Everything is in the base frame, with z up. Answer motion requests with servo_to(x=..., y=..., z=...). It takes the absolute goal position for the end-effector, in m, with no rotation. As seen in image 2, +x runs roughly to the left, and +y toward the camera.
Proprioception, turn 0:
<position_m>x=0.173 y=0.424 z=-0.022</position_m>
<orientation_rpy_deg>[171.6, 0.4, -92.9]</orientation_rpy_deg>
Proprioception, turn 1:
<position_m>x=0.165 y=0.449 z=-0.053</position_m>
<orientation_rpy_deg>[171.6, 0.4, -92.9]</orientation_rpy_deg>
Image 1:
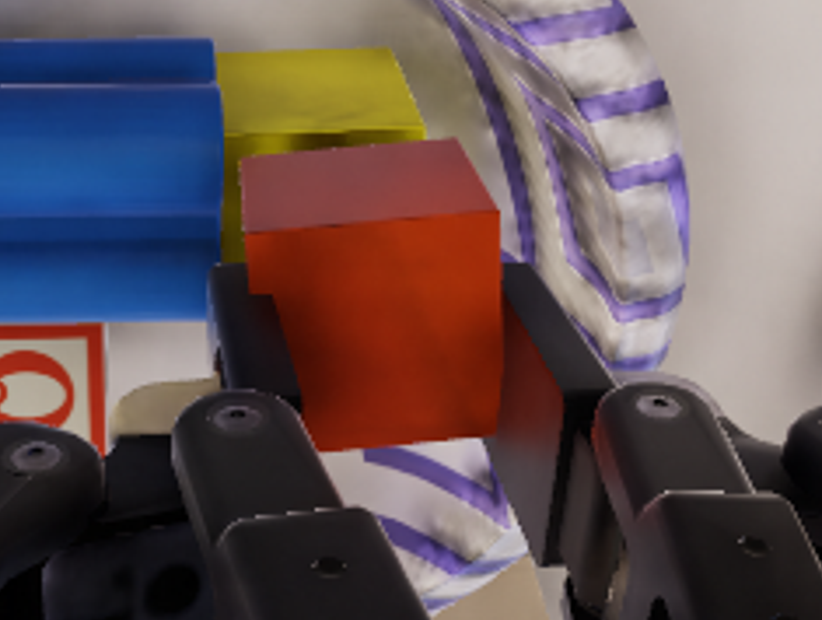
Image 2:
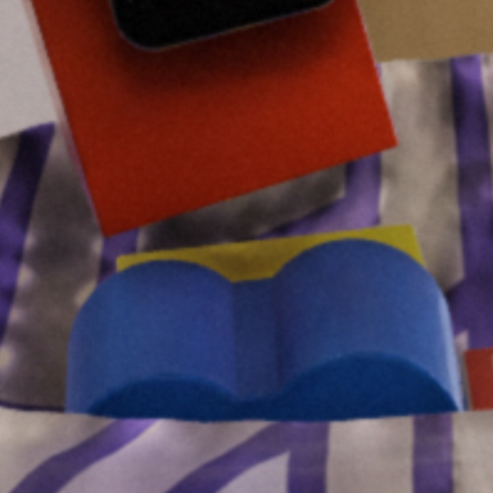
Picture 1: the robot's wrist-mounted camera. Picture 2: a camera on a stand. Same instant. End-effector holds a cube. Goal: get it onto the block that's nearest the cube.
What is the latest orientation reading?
[171.6, 0.4, -92.9]
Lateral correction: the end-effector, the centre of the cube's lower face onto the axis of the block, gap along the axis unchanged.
servo_to(x=0.162, y=0.452, z=-0.053)
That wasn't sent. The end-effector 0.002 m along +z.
servo_to(x=0.165, y=0.449, z=-0.051)
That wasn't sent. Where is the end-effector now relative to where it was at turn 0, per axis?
x=-0.008 y=0.025 z=-0.031
